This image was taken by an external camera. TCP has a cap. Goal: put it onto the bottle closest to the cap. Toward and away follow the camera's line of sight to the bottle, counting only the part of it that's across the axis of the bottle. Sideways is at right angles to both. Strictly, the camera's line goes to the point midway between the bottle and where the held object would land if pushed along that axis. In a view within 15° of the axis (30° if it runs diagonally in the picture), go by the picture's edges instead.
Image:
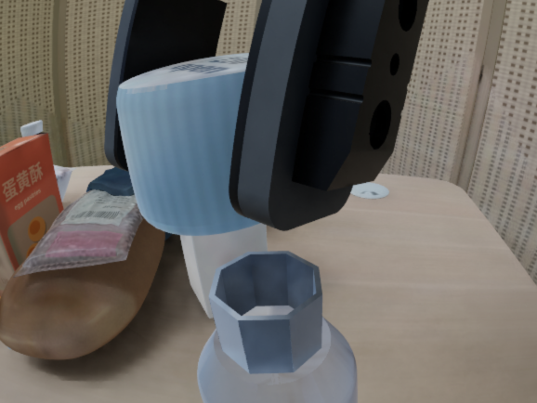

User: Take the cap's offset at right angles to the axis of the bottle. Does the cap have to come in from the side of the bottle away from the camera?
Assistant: No
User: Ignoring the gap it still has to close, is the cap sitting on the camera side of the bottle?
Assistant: Yes
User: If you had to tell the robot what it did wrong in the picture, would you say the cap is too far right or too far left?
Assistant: I'd say it's too far left.
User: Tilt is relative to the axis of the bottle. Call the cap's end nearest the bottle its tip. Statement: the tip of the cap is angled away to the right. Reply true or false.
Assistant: true
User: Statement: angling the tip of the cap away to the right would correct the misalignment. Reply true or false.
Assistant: false
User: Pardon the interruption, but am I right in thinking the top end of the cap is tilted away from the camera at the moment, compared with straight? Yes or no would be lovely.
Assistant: No
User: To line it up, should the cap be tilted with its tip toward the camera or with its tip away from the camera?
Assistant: Tilt it 5° with its tip toward the camera.
